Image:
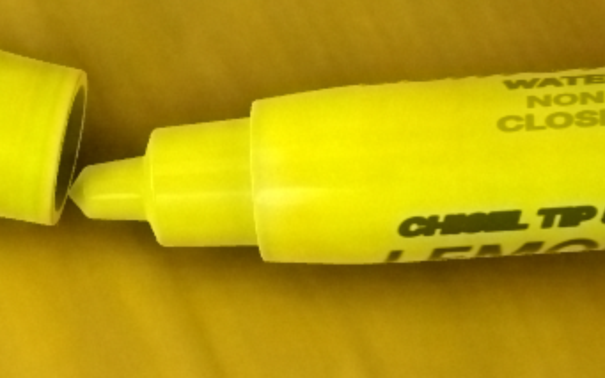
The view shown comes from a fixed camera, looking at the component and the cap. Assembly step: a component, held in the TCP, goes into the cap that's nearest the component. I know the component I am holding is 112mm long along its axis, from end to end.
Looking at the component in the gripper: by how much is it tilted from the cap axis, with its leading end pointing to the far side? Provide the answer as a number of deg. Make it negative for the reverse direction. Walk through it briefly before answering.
If it were straight, the component would be seen about 83° from end-on
It's seen about 82° from end-on
Its back end leans 83 - 82 = 1° to the near side, so its leading end points to the far side
Final answer: +1

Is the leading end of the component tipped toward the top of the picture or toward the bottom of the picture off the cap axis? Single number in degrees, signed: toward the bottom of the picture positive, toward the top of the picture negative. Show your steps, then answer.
Leading end at [67, 193]
50 mm back along its center line: [573, 159]
If it were straight, that would be at [564, 293]
The difference has a component of 132.8 px toward the top of the picture
At about 10.23 px/mm, that's 132.8 / 10.23 = 13.0 mm
Its back end leans asin(13.0 / 50) = 15° that way, so its leading end points toward the bottom of the picture
Final answer: +15

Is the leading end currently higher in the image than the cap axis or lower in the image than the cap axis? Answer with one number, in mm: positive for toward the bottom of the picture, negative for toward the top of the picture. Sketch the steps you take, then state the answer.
Leading end at [67, 193], cap at [69, 148]
Gap along the axis ≈ 0.7 mm
Pushed straight in, it lands at [60, 192]
Its miss has a component of 44.7 px toward the bottom of the picture
Scale that way ≈ 10.11 px/mm
Offset = 44.7 / 10.11 = 4.4 mm
Final answer: +4.4

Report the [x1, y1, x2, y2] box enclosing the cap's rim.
[54, 85, 84, 211]

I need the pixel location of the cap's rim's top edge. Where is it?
[82, 84]

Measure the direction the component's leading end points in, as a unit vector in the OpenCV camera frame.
[-0.99, 0.06, 0.16]

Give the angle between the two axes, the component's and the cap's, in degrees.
15°

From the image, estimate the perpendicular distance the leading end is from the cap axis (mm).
4.4 mm
